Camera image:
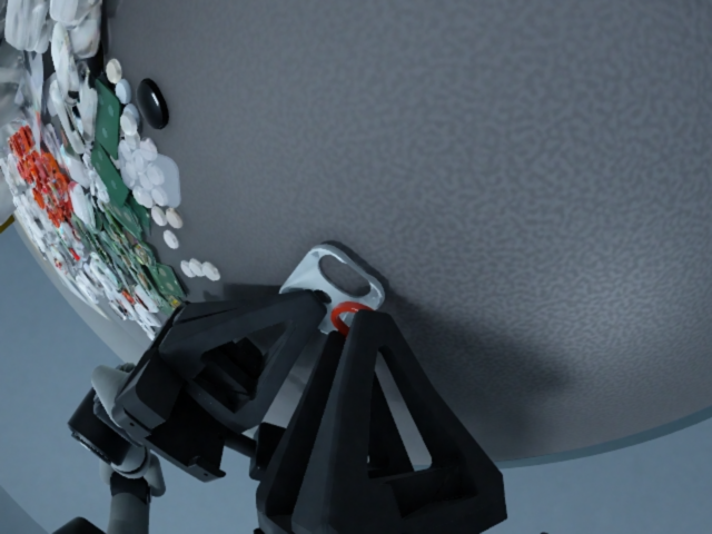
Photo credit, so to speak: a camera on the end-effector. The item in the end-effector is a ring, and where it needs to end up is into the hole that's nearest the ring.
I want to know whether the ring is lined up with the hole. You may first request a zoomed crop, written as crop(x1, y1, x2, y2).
crop(200, 90, 540, 430)
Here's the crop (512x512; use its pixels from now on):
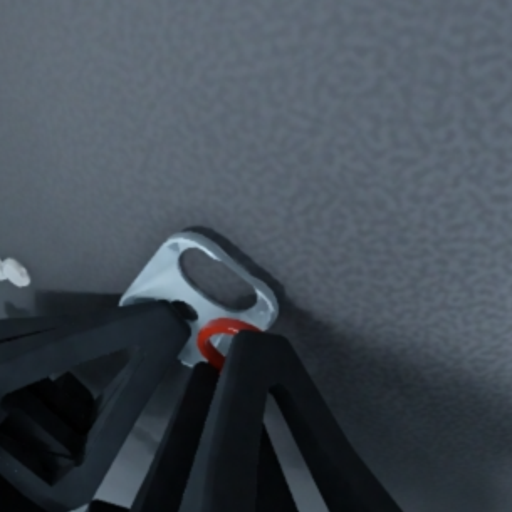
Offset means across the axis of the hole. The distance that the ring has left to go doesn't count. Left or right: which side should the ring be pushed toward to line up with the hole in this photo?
left
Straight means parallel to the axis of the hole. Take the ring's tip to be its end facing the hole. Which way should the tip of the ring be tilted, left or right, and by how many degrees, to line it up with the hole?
Right, 4 degrees
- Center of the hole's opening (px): [189, 311]
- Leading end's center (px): [249, 350]
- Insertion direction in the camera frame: [0.38, -0.63, 0.68]
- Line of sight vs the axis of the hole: 55 deg
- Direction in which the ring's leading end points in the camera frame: [0.32, -0.66, 0.68]
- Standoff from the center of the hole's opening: 6 mm
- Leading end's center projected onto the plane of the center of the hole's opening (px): [257, 334]
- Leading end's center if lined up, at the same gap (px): [179, 326]
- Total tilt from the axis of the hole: 4 deg
